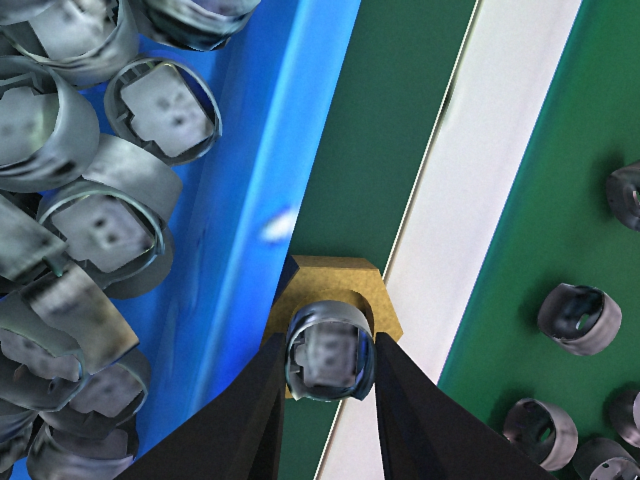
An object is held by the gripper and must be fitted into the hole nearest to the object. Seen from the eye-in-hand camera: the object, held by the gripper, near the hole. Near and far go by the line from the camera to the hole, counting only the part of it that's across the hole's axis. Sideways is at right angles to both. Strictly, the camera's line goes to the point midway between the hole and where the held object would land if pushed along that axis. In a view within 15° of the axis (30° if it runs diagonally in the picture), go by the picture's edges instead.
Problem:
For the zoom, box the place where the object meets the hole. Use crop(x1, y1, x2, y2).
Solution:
crop(190, 200, 420, 430)
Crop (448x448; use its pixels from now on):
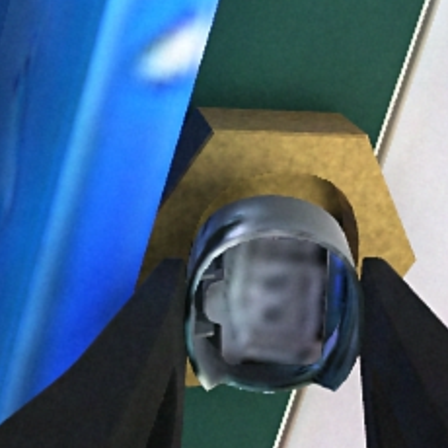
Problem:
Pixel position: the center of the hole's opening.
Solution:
(275, 263)
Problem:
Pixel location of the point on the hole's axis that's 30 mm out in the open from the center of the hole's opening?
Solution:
(339, 367)
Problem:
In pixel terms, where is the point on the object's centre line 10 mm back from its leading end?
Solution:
(273, 314)
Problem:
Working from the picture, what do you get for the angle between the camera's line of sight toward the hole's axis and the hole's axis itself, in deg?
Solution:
32
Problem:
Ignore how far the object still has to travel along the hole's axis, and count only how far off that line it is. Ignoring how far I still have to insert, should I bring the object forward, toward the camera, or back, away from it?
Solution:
I should bring it back.
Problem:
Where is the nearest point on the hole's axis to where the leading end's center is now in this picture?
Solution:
(296, 297)
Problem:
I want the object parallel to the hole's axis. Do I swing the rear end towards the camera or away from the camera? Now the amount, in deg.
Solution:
7° away
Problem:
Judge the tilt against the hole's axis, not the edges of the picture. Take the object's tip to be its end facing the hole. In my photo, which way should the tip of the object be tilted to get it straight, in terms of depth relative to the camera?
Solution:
Toward the camera
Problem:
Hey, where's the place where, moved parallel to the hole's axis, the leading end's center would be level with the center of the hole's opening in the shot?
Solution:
(250, 246)
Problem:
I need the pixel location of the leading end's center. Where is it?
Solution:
(269, 280)
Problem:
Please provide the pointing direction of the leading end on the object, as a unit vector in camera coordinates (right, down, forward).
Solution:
[-0.04, -0.23, 0.97]
